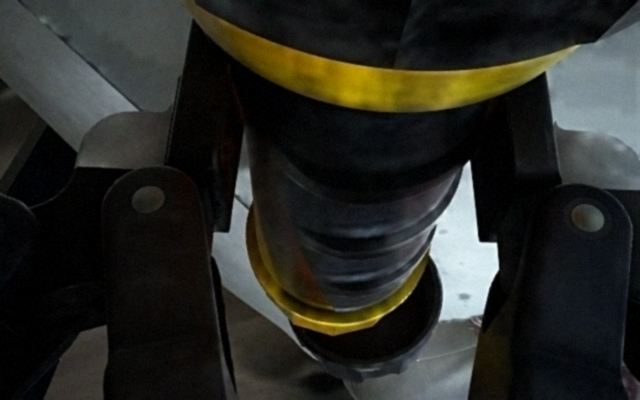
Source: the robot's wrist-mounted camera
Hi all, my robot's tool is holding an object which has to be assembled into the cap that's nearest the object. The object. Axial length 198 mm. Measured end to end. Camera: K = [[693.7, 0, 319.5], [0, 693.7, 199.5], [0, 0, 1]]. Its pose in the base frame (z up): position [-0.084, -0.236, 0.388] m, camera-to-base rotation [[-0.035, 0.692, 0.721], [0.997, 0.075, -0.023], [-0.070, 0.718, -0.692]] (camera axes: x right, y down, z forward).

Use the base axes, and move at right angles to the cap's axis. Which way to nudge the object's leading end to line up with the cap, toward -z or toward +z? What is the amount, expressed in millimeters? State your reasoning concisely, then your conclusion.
Move to the right ≈ 8.4 mm, along [-0.11, 0.99, -0.10]
Move away from the viewer ≈ -1.1 mm, along [-0.20, -0.12, -0.97]
z: 8.4 × -0.1 + -1.1 × -0.97 = 0.2 mm
Answer: 0.2 mm +z
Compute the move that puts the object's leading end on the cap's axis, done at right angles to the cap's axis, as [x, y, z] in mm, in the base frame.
[-0.7, 8.4, 0.2]
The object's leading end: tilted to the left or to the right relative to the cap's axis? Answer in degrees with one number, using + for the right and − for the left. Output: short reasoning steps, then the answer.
Leading end at (334, 260)
50 mm back along its center line: (343, 197)
If it were straight, that would be at (324, 166)
The difference has a component of 17.8 px to the right
At about 4.14 px/mm, that's 17.8 / 4.14 = 4.3 mm
Its back end leans asin(4.3 / 50) = 5° that way, so its leading end points to the left
Answer: -5
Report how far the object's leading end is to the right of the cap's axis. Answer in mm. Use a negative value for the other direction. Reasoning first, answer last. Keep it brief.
Leading end at (334, 260), cap at (362, 289)
Gap along the axis ≈ 20.3 mm
Pushed straight in, it lands at (337, 288)
Its miss has a component of 25.5 px to the left
Scale that way ≈ 3.04 px/mm
Offset = 25.5 / 3.04 = 8.4 mm
Answer: -8.4
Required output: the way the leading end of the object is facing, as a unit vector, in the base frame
[0.93, -0.02, -0.37]
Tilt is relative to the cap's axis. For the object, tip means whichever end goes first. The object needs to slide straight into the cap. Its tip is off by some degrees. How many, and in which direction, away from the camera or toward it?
10 degrees, away from the camera.
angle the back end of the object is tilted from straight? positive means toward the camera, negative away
+10°
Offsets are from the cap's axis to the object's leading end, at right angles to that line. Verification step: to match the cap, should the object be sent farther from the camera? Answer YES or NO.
NO
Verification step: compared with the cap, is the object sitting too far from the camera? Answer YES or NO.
YES
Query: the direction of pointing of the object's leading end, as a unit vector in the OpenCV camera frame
[-0.03, 0.38, 0.92]
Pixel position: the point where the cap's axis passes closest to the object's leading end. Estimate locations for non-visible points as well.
(361, 261)
